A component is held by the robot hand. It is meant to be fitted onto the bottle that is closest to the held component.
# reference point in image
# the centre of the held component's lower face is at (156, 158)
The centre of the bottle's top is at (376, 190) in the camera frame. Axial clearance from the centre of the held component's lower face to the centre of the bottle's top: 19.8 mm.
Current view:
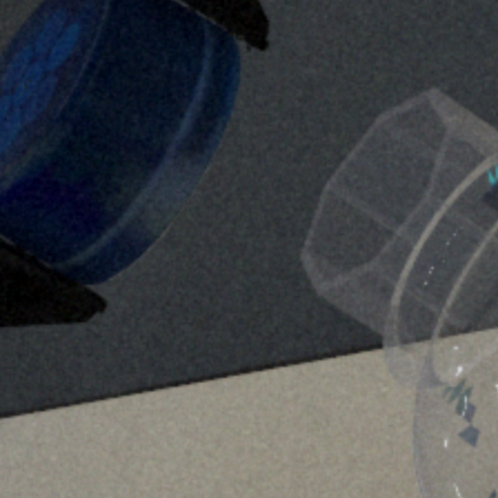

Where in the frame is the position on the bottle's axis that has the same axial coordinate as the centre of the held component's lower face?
(233, 94)
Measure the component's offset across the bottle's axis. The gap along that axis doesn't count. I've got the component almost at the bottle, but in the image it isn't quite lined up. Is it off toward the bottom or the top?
bottom
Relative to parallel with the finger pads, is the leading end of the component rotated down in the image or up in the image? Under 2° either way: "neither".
neither
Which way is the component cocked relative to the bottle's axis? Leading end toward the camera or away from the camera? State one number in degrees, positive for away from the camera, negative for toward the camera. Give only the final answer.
-1
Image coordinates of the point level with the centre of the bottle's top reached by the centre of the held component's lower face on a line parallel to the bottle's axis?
(298, 251)
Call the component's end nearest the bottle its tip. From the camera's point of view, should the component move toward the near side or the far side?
Toward the near side.
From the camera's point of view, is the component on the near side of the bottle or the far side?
The far side.
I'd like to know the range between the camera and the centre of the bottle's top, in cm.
43.8 cm
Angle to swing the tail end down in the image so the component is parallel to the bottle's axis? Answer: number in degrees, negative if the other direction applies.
-2
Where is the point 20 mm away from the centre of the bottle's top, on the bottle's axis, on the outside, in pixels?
(231, 93)
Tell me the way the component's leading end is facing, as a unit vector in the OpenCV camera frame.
[0.77, 0.49, 0.42]
